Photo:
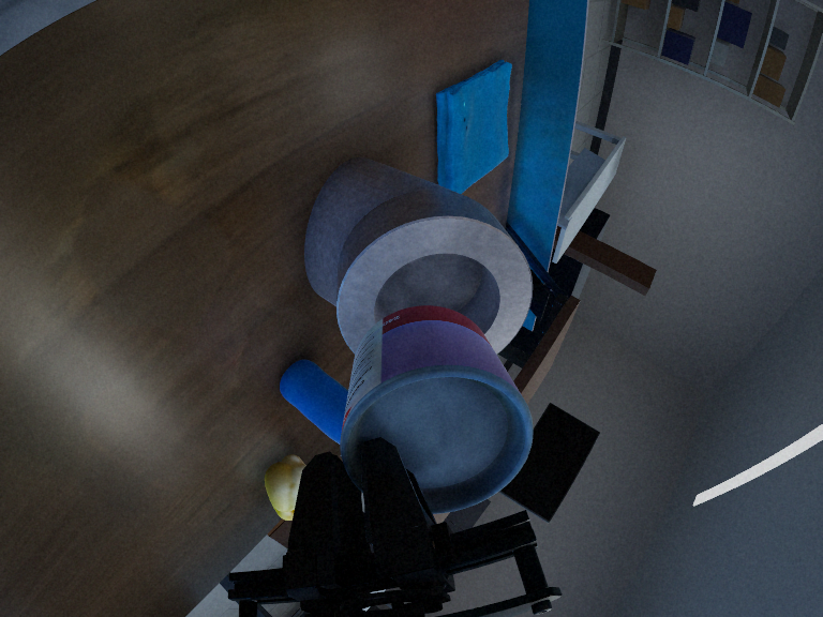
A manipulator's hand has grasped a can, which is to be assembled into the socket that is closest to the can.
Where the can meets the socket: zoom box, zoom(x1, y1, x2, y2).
zoom(210, 190, 550, 530)
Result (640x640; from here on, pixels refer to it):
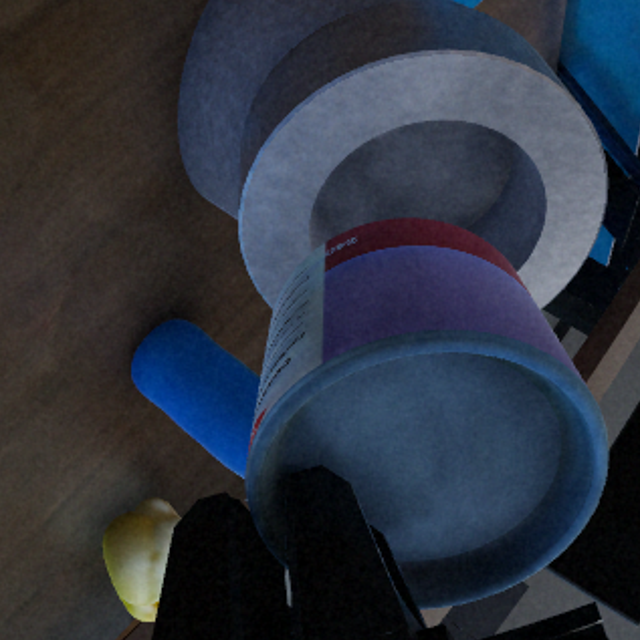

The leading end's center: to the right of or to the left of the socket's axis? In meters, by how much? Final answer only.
left, 0.0146 m

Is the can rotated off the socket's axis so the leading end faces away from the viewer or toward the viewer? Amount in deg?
away, 15.0°

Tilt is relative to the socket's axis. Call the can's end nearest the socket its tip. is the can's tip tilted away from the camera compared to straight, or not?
yes

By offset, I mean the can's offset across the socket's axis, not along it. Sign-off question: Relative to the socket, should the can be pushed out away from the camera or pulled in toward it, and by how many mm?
In toward the camera, 3.3 mm
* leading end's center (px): [402, 339]
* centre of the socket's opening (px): [430, 227]
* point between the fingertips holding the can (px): [281, 507]
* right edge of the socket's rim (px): [546, 195]
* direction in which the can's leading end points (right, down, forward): [-0.07, -0.37, 0.93]
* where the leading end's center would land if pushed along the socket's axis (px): [381, 250]
